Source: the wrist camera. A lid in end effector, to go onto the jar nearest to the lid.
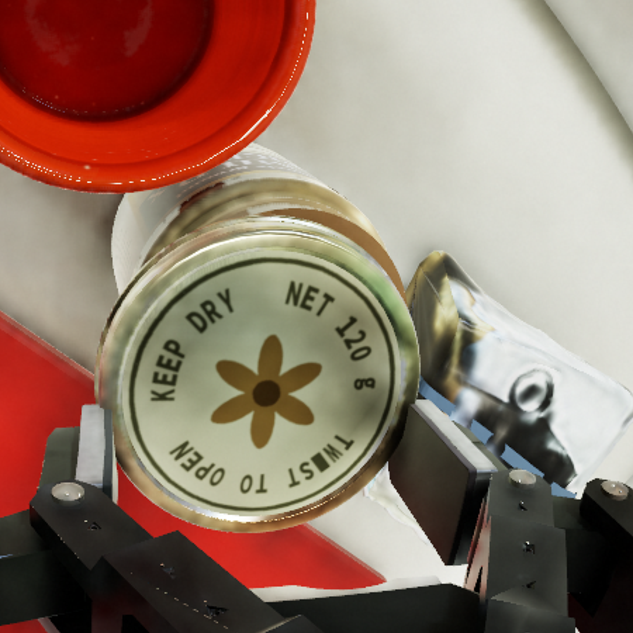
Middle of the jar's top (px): (285,341)
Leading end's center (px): (259,379)
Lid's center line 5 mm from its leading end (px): (263,387)
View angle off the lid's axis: 25°
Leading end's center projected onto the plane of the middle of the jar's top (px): (242,347)
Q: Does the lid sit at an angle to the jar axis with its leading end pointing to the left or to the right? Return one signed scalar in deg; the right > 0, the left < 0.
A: 3
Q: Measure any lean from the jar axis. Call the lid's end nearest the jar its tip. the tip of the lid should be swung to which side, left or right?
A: left
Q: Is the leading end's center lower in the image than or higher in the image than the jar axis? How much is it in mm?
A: Lower, 2 mm
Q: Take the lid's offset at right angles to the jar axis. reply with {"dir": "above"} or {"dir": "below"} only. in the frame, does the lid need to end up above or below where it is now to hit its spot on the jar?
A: {"dir": "above"}
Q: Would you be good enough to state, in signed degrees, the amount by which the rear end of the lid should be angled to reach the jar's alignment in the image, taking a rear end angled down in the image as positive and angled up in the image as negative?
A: +5°
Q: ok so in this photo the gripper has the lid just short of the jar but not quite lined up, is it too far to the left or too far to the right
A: too far to the left
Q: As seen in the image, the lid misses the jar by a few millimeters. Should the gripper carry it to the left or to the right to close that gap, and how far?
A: To the right, 11 mm
